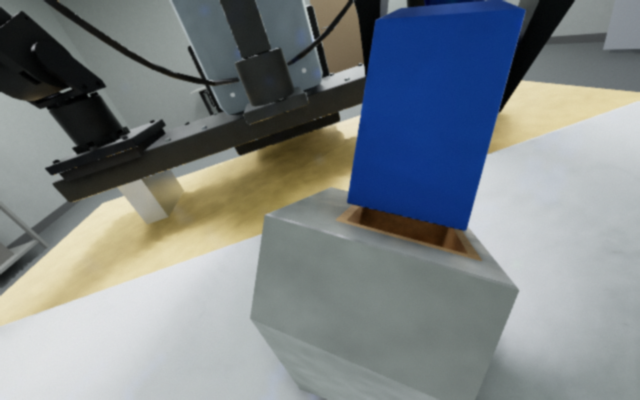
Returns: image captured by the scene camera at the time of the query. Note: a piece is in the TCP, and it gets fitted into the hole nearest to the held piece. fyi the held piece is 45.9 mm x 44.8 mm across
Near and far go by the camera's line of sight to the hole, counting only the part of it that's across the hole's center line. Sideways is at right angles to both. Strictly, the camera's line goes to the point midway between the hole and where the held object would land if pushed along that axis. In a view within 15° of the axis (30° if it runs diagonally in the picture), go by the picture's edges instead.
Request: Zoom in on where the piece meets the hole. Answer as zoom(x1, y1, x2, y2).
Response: zoom(200, 0, 580, 380)
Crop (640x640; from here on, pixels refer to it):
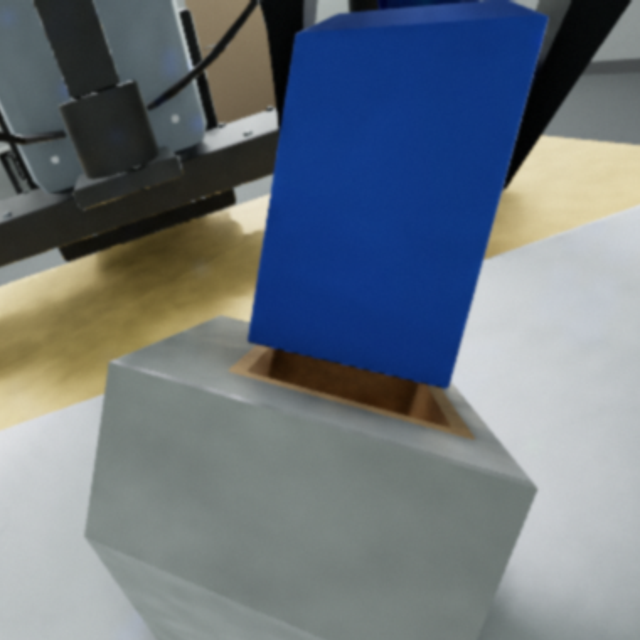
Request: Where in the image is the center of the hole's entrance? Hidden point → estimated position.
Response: x=344, y=374
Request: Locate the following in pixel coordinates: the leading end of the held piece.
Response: x=352, y=347
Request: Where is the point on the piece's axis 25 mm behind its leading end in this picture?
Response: x=371, y=256
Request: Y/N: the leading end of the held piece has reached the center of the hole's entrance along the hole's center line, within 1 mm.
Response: no
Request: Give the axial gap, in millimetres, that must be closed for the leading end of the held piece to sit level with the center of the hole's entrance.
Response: 8 mm
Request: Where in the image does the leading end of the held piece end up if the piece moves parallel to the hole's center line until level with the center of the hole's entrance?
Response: x=344, y=374
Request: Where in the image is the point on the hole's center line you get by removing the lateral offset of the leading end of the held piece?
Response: x=351, y=347
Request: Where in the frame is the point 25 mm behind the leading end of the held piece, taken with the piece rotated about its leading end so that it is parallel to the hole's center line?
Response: x=376, y=257
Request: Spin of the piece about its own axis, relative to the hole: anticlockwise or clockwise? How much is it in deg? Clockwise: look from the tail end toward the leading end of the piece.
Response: 8 deg clockwise
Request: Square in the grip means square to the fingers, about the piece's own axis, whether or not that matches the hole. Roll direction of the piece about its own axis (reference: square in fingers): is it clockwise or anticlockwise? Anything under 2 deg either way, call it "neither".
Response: clockwise
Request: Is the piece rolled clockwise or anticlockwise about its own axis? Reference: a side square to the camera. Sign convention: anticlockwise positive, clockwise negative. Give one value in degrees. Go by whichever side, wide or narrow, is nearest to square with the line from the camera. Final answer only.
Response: -6
